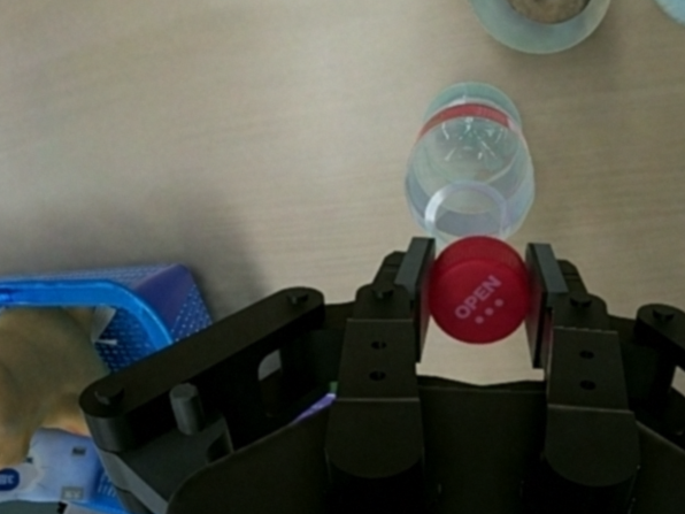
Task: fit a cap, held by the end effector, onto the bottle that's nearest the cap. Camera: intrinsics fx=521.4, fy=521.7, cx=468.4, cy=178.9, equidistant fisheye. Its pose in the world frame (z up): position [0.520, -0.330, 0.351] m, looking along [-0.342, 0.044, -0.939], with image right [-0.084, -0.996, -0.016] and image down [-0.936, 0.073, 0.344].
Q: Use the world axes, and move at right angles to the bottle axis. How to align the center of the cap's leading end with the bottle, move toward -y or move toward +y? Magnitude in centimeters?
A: 0.41 cm +y
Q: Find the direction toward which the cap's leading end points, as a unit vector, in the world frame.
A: [-0.06, -0.01, -1.00]
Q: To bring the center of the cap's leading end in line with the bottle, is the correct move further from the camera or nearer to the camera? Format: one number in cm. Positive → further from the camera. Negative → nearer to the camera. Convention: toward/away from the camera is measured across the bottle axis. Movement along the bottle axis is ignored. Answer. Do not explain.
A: -0.05
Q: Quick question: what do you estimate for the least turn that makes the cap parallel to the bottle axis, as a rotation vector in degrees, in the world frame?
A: [0, -3, 0]
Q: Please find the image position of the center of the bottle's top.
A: (467, 221)
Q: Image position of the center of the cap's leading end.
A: (479, 279)
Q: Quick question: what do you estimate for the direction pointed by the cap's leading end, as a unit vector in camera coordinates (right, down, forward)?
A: [0.03, -0.29, 0.96]
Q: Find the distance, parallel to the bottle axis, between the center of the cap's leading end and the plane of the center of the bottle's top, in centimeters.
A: 4.05 cm
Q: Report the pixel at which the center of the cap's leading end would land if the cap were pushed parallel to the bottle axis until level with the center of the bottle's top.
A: (479, 222)
